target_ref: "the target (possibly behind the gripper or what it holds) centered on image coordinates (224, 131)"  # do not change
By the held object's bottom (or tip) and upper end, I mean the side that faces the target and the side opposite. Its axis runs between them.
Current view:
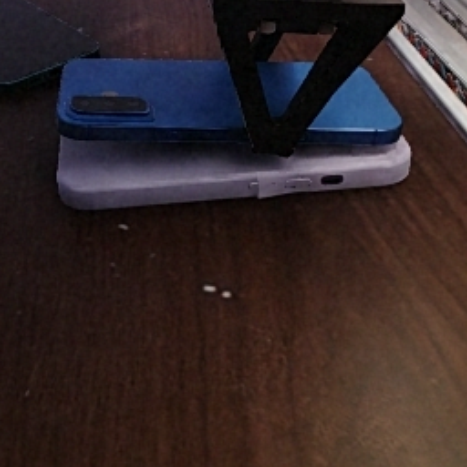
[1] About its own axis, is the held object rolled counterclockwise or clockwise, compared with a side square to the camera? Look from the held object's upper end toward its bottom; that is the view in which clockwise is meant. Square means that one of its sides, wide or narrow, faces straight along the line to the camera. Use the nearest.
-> Counterclockwise

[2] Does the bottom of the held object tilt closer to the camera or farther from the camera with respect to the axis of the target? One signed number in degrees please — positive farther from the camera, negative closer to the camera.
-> -2

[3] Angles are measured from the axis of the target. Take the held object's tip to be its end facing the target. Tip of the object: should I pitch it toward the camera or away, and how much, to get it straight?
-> Away, 2°

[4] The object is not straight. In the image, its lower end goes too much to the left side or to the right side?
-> left

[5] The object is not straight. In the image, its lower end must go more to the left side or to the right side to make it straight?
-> right

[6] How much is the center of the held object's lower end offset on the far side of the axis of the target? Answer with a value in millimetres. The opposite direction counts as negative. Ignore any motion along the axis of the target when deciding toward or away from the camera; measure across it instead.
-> 5

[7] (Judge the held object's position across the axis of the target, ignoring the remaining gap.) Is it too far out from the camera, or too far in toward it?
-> Too far out from the camera, 5 mm.
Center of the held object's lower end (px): (221, 106)
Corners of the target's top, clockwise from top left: (63, 108), (366, 81), (421, 159), (55, 190)
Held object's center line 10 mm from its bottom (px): (222, 86)
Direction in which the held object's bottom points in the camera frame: [-0.01, 0.89, 0.46]
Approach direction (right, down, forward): [0.09, 0.88, 0.47]
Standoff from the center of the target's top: 10 mm
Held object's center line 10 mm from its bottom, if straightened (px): (220, 86)
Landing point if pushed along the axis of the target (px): (221, 125)
